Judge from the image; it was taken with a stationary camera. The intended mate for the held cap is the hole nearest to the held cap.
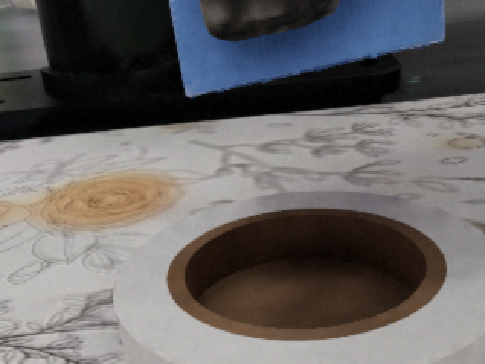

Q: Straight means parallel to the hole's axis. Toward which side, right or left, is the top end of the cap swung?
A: left
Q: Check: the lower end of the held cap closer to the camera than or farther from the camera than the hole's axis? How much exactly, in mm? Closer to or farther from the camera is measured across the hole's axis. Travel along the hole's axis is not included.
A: 3 mm farther
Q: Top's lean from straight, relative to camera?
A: 13° away from the camera.
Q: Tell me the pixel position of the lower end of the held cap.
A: (309, 72)
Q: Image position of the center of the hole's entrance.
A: (301, 263)
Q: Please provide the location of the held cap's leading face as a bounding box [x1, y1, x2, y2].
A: [186, 41, 444, 99]
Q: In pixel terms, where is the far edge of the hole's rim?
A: (301, 215)
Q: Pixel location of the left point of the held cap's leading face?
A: (187, 99)
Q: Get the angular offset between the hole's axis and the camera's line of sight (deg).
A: 62
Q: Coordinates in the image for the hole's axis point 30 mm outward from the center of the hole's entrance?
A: (299, 43)
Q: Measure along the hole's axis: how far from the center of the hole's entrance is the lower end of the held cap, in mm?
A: 26 mm
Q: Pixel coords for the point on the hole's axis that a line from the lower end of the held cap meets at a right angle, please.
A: (299, 78)
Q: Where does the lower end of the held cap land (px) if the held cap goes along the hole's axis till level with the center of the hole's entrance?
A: (309, 255)
